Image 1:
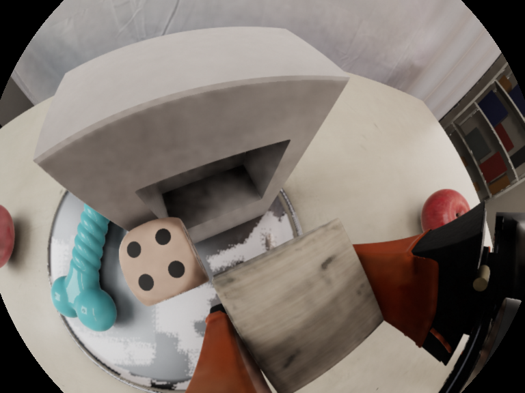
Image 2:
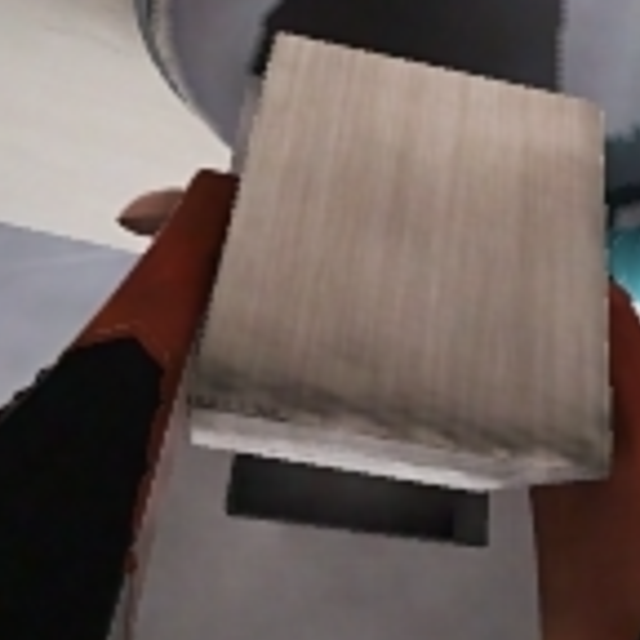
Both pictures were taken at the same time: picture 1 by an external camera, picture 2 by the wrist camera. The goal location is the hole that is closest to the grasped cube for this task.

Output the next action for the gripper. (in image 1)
Tilt the grasped cube's back end 3 degrees nearer to the camera, pivoting on its leading end. Move the grasped cube 7 mm to the left and 10 mm nearer to the camera. Then slide it straight in.
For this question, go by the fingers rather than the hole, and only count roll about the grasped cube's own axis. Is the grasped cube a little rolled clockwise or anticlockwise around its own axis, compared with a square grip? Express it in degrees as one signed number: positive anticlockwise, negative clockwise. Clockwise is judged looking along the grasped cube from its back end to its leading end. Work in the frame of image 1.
-1
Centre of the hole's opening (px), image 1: [218, 196]
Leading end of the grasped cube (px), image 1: [264, 253]
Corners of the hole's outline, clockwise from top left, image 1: [133, 191], [291, 138], [261, 199], [174, 234]
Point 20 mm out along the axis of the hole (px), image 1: [239, 241]
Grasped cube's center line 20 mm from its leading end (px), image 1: [285, 294]
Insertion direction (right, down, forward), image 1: [-0.45, -0.85, 0.28]
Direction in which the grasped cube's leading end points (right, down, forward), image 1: [-0.43, -0.87, 0.24]
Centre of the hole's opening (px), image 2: [373, 387]
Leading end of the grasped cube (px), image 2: [359, 316]
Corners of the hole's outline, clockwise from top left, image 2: [272, 244], [497, 280], [487, 548], [223, 515]
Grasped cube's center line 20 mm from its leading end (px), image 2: [382, 287]
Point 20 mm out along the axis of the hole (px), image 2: [392, 376]
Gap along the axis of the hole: 28 mm
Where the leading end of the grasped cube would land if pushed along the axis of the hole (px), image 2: [337, 340]
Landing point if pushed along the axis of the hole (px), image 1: [236, 197]
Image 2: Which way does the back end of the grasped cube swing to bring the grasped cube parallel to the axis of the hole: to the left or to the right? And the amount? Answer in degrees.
Left, 1 degree
